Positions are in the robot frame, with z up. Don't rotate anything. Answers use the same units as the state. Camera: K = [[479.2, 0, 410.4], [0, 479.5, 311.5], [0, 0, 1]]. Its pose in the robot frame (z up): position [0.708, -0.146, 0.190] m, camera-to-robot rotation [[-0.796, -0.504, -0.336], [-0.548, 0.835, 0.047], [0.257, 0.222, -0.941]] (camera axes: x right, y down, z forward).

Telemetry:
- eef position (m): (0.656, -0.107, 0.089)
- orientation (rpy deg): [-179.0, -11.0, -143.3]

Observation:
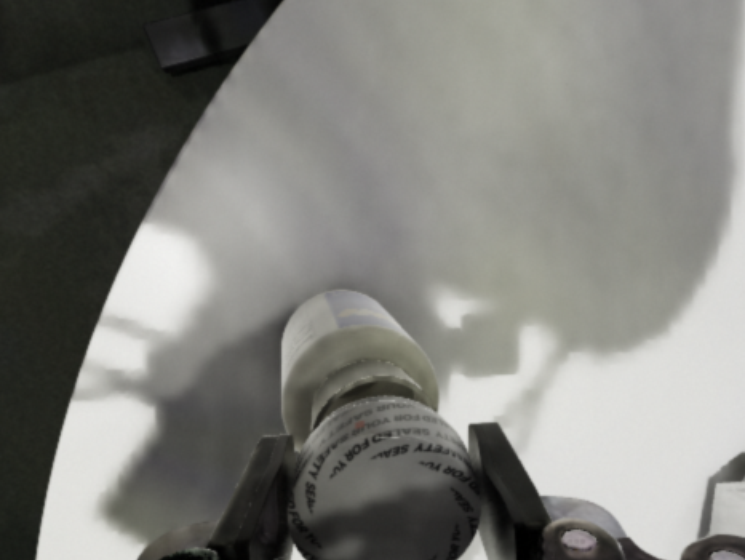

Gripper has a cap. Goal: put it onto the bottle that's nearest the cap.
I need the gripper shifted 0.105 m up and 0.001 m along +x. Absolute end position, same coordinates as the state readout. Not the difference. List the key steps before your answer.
Now at (0.656, -0.107, 0.089)
Move by (0.001, 0.000, 0.105)
x: 0.656 + 0.001 = 0.657
y: -0.107 + 0.000 = -0.107
z: 0.089 + 0.105 = 0.194
Answer: (0.657, -0.107, 0.194)
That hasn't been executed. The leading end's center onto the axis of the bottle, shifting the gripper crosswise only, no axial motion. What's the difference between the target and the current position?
(0.002, -0.002, 0.000)
